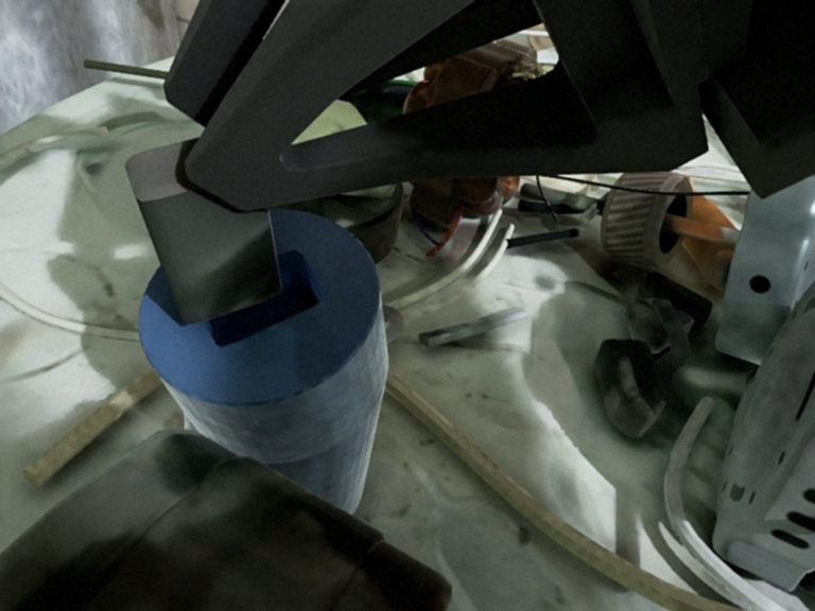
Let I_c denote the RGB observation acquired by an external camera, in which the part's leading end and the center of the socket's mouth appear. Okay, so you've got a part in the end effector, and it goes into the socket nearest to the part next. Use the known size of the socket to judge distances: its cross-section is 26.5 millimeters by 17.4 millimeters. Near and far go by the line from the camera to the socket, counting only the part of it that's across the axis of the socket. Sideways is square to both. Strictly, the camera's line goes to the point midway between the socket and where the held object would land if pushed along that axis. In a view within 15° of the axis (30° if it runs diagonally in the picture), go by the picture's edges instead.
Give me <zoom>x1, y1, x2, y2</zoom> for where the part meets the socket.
<zoom>90, 110, 400, 420</zoom>
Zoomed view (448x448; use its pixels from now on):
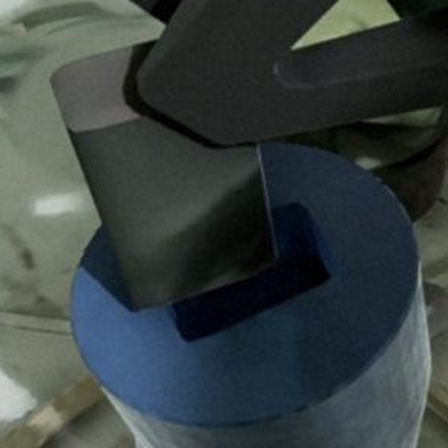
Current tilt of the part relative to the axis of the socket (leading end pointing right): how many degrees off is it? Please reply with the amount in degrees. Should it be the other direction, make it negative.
-5.5
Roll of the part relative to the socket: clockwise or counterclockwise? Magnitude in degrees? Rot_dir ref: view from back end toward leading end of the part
Clockwise, 3.5°
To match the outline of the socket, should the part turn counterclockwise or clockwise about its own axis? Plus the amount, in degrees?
Counterclockwise, 3.5°
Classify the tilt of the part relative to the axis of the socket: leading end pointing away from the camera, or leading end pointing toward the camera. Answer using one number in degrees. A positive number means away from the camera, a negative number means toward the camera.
-1.5
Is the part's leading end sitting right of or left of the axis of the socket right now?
Left
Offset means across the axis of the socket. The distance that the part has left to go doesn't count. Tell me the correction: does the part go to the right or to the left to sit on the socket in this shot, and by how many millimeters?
To the right, 6.0 millimeters
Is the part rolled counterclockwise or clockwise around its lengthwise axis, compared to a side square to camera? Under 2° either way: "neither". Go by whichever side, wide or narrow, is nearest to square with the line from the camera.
Counterclockwise
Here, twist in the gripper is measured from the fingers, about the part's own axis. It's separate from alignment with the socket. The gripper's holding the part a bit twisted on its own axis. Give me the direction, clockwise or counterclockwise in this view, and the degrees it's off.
Counterclockwise, 9.6°
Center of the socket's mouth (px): (244, 268)
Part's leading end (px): (199, 264)
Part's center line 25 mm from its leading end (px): (165, 141)
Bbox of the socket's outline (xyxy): [143, 196, 347, 348]
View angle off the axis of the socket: 38.7°
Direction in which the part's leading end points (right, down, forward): [-0.04, 0.63, 0.78]
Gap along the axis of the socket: 1.9 mm
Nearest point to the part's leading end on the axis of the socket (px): (241, 261)
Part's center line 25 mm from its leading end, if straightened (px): (148, 150)
